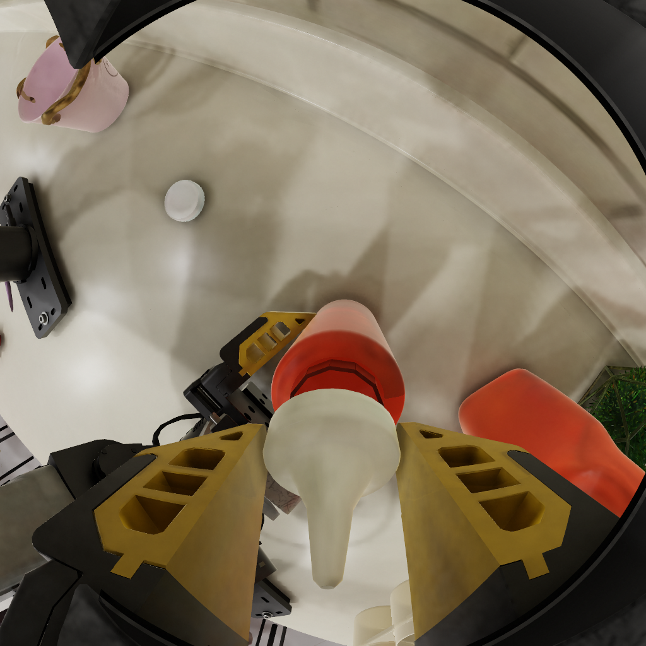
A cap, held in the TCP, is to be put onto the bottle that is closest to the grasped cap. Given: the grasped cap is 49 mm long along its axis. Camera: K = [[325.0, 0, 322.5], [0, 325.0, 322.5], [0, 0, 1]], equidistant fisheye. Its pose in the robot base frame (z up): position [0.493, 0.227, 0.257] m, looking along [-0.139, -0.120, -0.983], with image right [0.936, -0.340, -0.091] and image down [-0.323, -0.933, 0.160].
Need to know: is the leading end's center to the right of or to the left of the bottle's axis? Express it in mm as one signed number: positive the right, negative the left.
0.0

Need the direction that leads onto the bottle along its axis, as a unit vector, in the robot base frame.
[0.00, 0.00, -1.00]

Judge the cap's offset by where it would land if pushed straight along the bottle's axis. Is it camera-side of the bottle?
No.

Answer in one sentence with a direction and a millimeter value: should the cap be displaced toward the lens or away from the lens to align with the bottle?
It should be displaced 1.9 mm toward the lens.

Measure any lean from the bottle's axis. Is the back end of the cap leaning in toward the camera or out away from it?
away

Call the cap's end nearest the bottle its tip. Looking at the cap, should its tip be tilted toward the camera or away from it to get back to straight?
away

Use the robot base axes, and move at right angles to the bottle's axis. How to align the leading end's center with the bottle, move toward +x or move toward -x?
+x

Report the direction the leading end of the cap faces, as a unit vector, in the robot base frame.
[0.05, 0.27, -0.96]

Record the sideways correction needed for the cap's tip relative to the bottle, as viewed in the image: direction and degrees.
Right, 4°

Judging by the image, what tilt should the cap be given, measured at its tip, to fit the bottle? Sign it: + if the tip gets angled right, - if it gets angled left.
4°

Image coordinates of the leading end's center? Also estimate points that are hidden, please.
(332, 436)

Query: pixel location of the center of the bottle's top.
(335, 411)

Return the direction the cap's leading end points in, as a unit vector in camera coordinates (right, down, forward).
[0.04, -0.42, 0.91]

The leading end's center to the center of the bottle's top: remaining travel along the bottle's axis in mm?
15.1 mm

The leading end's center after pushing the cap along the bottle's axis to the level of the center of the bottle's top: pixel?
(334, 416)

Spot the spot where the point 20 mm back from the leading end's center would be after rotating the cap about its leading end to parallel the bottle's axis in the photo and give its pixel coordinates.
(327, 472)
